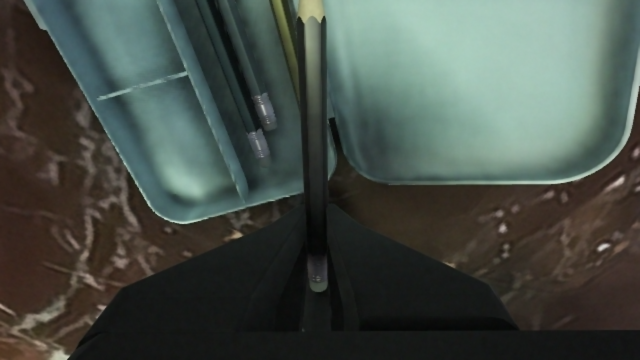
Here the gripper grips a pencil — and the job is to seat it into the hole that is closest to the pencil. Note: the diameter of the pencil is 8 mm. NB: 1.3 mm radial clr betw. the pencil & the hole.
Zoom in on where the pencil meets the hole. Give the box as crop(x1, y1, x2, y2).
crop(270, 220, 370, 320)
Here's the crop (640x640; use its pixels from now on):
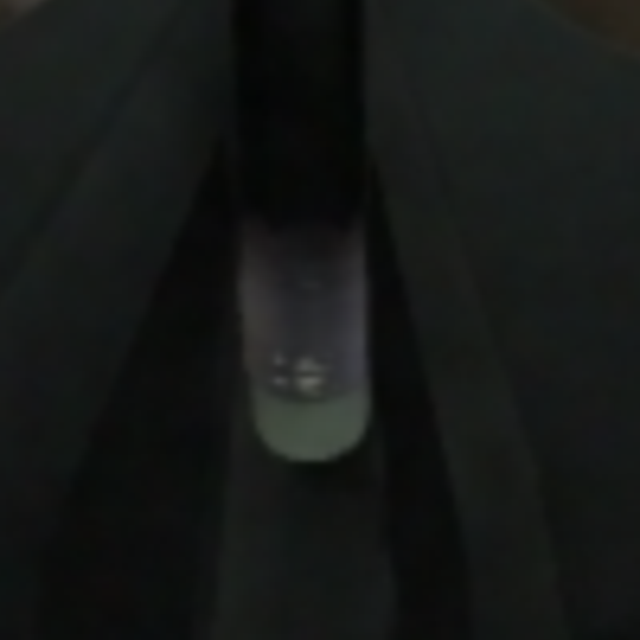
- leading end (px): (311, 425)
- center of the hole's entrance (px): (350, 427)
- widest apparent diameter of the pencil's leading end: 114 px
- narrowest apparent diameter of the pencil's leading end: 85 px
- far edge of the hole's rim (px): (332, 371)
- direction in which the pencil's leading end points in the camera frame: [0.02, 0.89, 0.45]
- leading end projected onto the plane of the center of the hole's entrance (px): (322, 462)
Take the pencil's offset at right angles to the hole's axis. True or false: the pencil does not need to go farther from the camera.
False
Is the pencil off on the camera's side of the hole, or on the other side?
the camera's side
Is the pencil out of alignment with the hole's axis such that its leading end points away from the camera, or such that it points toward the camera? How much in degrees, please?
away, 3 degrees
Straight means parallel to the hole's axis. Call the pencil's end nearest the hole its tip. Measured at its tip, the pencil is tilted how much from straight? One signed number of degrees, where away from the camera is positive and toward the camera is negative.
+3°
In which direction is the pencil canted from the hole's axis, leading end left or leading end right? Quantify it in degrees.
left, 11 degrees
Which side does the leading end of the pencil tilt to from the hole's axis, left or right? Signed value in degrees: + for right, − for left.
-11
